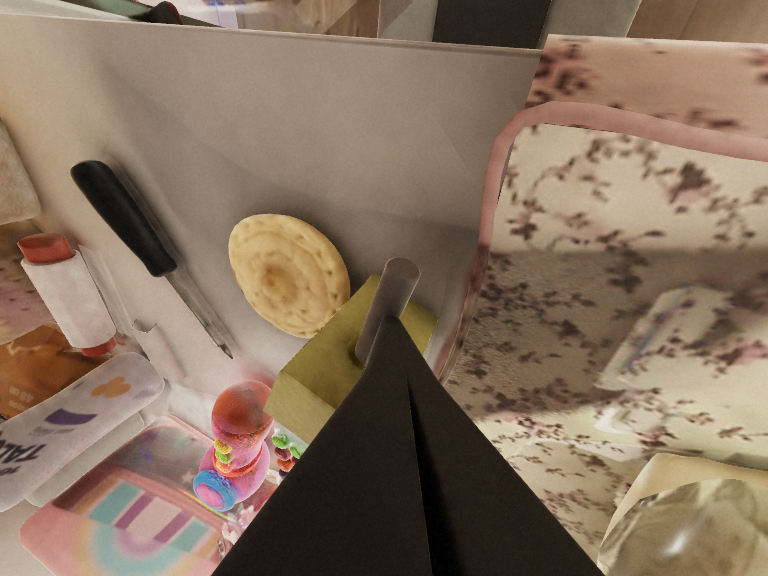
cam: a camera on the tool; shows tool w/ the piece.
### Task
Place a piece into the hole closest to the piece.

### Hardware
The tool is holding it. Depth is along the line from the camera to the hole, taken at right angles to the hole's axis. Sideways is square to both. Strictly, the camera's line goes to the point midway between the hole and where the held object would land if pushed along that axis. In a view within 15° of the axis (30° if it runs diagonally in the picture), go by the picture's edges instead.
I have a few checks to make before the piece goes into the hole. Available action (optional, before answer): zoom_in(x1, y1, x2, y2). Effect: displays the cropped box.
zoom_in(330, 280, 460, 410)
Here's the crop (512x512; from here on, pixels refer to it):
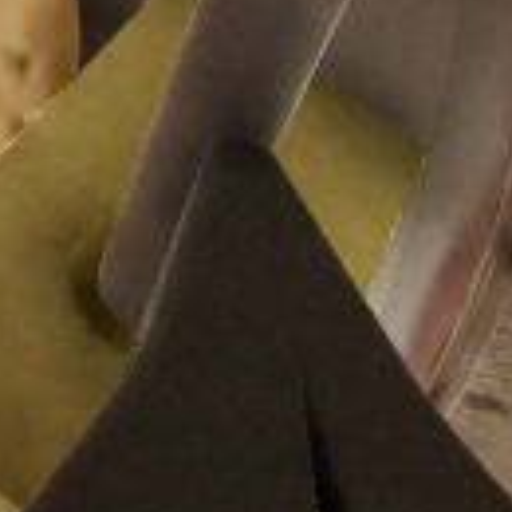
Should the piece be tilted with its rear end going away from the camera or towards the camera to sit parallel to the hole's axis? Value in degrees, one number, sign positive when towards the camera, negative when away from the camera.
-6.5
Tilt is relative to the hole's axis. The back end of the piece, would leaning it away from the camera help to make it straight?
Yes
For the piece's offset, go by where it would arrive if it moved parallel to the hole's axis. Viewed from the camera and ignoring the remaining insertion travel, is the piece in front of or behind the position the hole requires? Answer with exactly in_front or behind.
in_front
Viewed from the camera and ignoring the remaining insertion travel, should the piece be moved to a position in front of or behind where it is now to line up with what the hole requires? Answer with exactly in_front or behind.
behind
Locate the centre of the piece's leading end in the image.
(145, 292)
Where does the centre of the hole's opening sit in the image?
(140, 289)
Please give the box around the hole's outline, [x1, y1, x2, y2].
[67, 224, 210, 359]
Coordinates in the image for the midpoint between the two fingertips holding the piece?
(221, 194)
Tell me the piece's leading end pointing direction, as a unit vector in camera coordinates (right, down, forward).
[-0.27, 0.69, 0.67]
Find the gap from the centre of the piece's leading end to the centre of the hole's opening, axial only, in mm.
2.0
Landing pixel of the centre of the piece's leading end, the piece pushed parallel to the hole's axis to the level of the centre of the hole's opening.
(137, 303)
